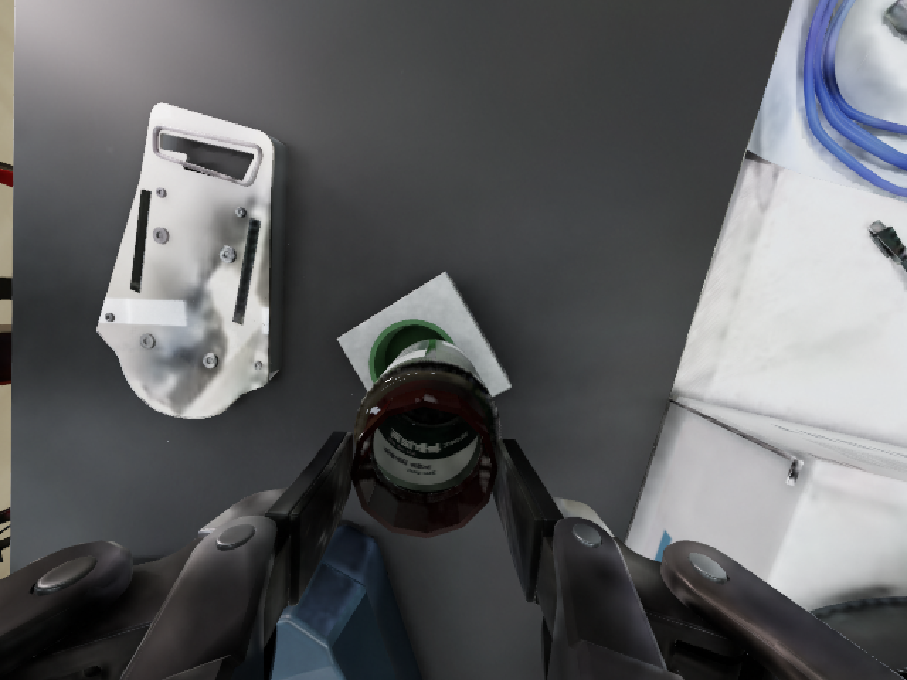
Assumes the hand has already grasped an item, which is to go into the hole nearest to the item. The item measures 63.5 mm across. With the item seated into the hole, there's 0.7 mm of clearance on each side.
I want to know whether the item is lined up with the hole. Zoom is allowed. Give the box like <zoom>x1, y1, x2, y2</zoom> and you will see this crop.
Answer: <zoom>250, 250, 560, 560</zoom>
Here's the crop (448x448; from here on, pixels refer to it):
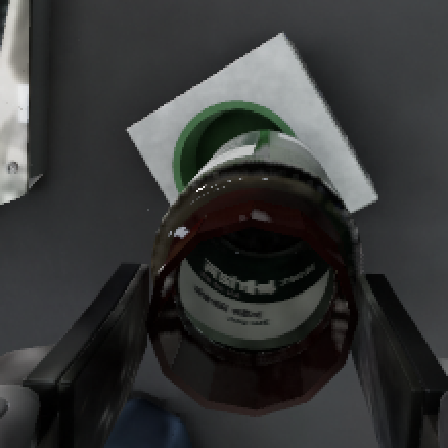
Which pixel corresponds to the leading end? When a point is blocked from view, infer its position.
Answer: (265, 189)
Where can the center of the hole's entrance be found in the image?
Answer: (237, 169)
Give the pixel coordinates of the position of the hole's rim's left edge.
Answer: (179, 167)
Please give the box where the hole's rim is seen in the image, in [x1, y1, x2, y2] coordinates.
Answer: [179, 108, 297, 227]
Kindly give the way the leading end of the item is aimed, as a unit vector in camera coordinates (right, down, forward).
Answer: [-0.05, -0.12, 0.99]
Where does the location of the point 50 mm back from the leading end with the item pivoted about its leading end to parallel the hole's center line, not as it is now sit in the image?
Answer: (240, 220)
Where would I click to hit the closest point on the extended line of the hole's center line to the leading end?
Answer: (234, 170)
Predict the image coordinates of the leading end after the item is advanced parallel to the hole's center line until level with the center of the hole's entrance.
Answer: (267, 186)
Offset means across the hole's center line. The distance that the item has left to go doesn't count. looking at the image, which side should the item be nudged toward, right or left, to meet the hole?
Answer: left
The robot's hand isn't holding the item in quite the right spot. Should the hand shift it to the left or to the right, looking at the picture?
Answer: It should shift it to the left.
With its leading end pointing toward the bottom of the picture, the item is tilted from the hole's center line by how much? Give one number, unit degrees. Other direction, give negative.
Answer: -1
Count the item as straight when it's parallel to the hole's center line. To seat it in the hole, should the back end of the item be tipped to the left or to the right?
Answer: left
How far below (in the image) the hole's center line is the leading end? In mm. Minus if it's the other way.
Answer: 9.3
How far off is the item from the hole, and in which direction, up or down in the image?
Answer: 9.3 mm down
